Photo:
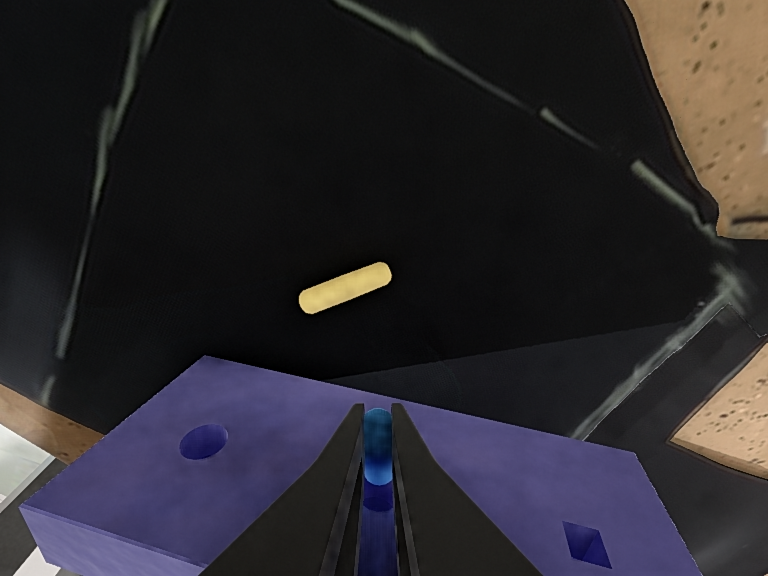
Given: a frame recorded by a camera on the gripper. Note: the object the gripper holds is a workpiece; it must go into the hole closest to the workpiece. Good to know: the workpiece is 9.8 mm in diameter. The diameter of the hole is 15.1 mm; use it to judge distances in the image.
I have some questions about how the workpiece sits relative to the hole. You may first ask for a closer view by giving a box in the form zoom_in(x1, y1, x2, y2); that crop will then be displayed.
zoom_in(310, 380, 480, 550)
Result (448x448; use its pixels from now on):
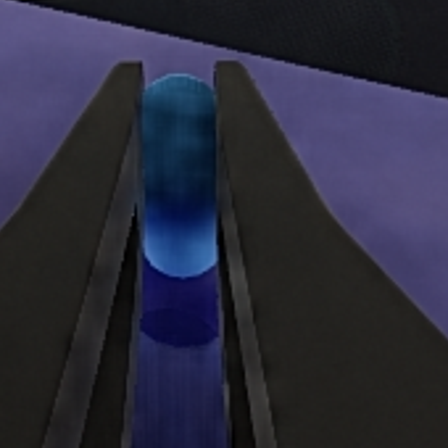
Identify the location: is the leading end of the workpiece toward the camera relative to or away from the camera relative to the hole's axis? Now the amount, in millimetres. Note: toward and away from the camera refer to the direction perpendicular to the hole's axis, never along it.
3 mm away
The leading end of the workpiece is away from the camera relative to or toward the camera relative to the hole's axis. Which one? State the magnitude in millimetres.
3 mm away
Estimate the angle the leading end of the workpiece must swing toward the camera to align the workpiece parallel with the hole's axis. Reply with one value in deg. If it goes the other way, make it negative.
2
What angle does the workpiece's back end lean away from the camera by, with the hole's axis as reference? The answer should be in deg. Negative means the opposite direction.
-2
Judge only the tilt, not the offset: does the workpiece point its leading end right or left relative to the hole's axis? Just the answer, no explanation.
Right
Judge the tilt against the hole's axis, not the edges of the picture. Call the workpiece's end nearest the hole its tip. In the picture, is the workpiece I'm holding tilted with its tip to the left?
No
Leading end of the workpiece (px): x=184, y=249
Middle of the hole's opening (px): x=181, y=284
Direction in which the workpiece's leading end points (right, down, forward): [0.03, 0.91, 0.42]
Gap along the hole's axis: 2 mm
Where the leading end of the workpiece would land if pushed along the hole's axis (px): x=182, y=262
